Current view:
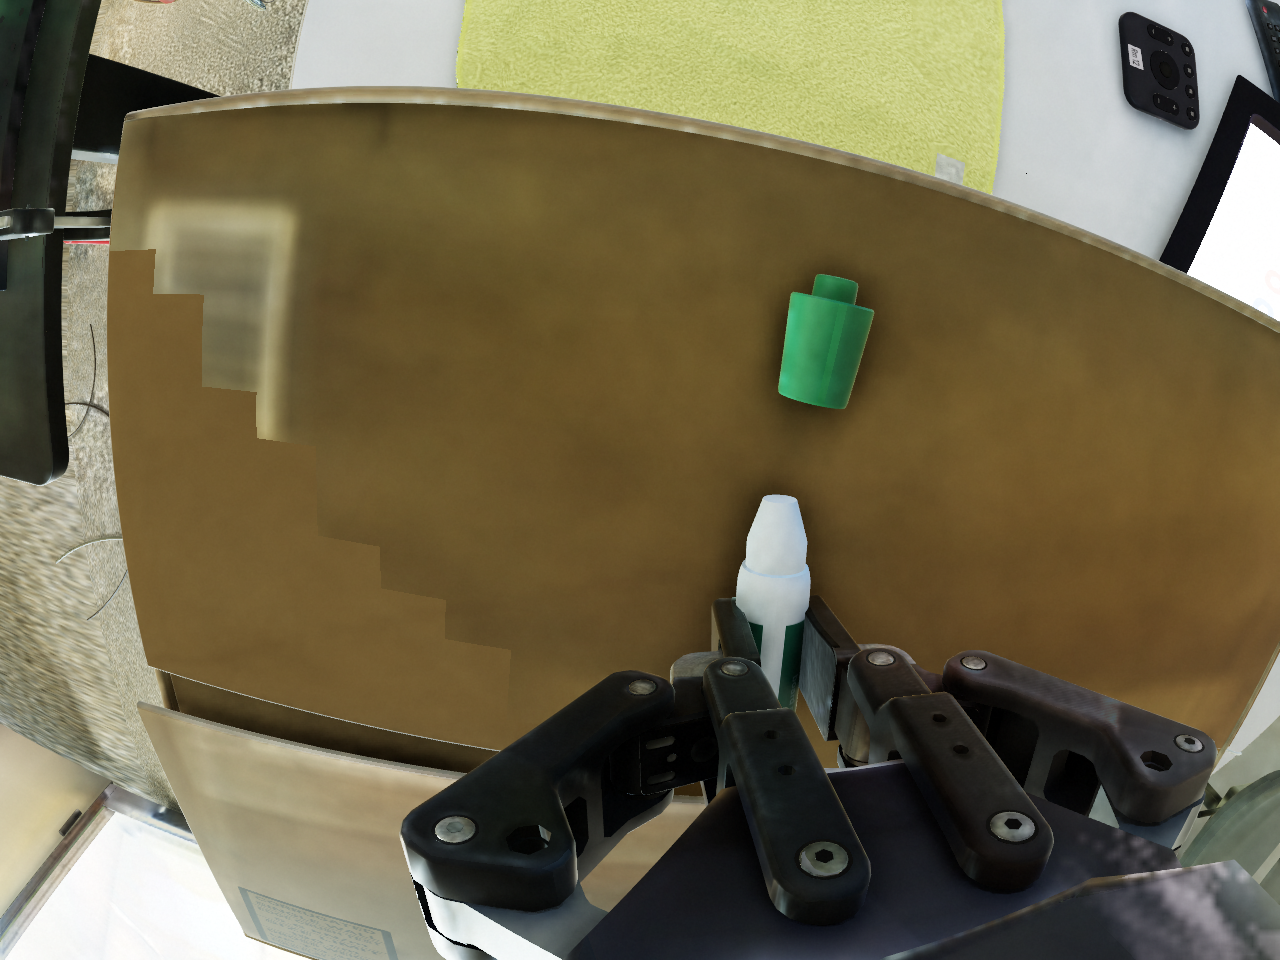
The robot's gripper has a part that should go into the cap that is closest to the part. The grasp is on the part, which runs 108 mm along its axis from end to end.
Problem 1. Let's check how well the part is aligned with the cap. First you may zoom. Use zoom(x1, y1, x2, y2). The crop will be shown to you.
zoom(580, 280, 1020, 720)
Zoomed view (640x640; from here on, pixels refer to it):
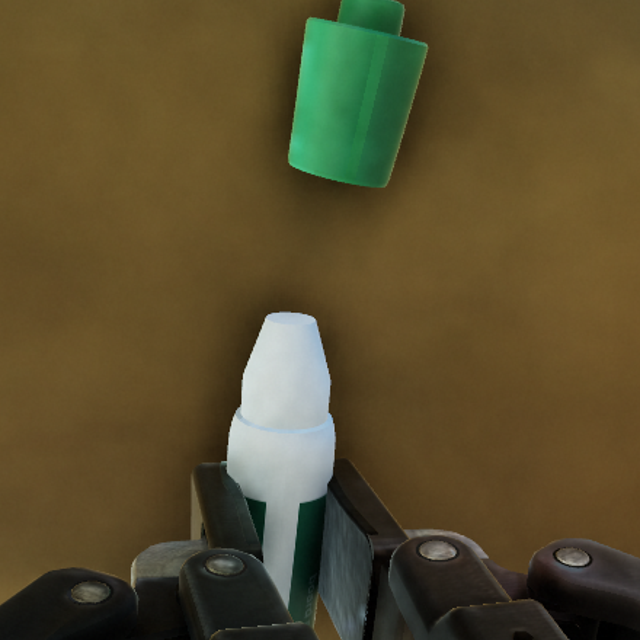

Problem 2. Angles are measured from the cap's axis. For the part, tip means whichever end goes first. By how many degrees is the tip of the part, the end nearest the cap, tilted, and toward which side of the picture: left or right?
10° to the left

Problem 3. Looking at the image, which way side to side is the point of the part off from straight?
Left

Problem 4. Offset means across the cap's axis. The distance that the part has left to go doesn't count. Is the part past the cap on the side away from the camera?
No

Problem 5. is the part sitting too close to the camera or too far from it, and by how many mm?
too close to the camera, 3 mm

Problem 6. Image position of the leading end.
(290, 318)

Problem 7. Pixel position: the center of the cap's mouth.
(337, 173)

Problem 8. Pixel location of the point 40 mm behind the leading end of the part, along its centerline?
(272, 541)

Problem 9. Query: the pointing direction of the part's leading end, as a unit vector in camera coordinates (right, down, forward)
[0.01, -0.97, -0.23]

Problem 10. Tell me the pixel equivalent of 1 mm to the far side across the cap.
0.8

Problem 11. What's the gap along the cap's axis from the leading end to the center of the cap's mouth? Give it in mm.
24 mm

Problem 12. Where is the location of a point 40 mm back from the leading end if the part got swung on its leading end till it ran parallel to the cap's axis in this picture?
(235, 530)

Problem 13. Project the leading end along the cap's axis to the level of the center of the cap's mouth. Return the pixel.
(325, 173)
